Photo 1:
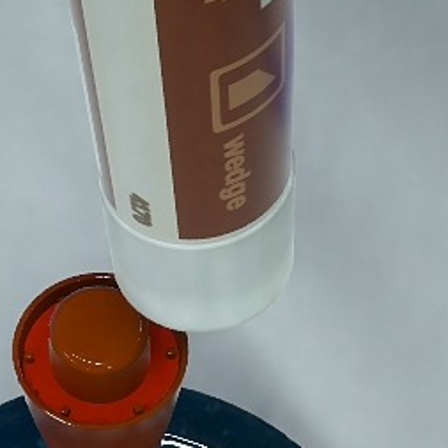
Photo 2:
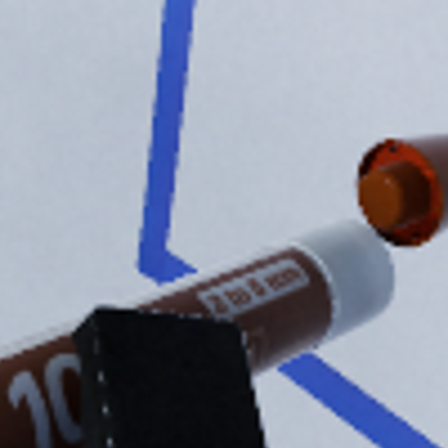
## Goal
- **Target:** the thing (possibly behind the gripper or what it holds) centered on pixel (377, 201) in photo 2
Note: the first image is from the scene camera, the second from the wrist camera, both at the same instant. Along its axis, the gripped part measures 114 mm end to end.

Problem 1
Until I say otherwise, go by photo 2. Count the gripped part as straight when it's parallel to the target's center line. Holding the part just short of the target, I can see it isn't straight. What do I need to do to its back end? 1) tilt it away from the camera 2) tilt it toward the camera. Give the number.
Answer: 1
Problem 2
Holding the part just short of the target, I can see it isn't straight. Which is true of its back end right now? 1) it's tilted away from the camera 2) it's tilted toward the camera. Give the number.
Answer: 2
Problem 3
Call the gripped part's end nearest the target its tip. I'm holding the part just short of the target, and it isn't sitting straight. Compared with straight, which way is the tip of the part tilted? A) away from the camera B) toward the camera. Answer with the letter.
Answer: A
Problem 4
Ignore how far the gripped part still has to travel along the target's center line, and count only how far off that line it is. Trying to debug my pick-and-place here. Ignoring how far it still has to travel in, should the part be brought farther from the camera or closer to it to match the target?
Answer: Closer
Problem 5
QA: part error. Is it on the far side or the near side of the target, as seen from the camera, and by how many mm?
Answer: Far side, 8.0 mm
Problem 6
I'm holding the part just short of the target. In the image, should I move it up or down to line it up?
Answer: up
